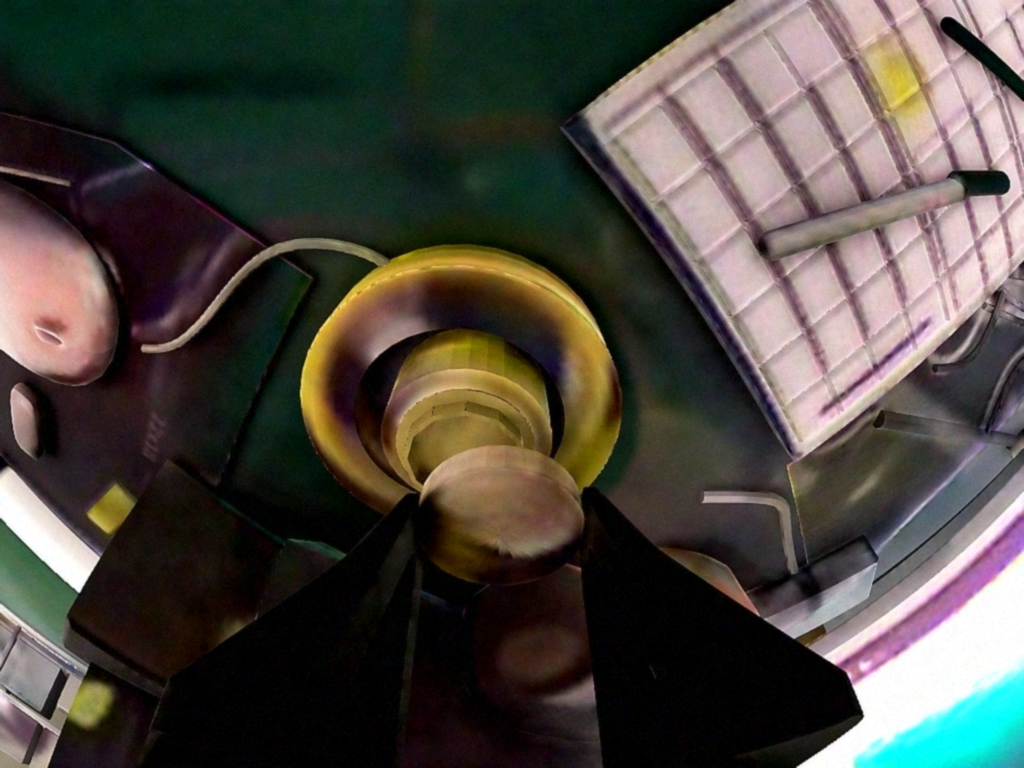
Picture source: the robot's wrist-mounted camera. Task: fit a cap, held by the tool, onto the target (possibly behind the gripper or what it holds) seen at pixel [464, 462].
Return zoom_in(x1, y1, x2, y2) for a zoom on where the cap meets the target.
zoom_in(380, 330, 760, 710)
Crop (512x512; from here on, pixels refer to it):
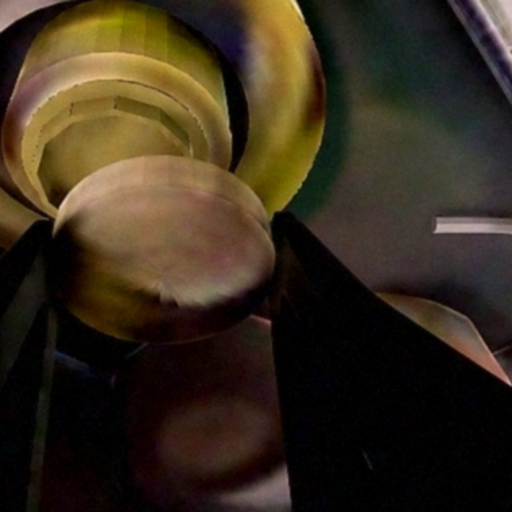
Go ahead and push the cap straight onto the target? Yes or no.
No. Swing the cap's tail end 3 degrees away from the camera, pivoting on its leading end. Move the cap 10 mm left. Then slide it straight on.
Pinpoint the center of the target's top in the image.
(113, 178)
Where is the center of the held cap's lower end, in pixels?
(162, 242)
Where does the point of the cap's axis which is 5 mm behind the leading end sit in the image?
(162, 261)
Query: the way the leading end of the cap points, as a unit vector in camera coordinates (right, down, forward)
[-0.02, -0.47, 0.88]
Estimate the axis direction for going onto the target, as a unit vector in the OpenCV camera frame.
[-0.02, -0.52, 0.85]
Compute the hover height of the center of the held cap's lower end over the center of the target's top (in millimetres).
18 mm
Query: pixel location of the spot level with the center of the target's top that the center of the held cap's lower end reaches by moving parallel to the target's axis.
(162, 180)
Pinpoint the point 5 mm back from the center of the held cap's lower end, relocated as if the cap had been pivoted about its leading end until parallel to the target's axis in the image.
(162, 262)
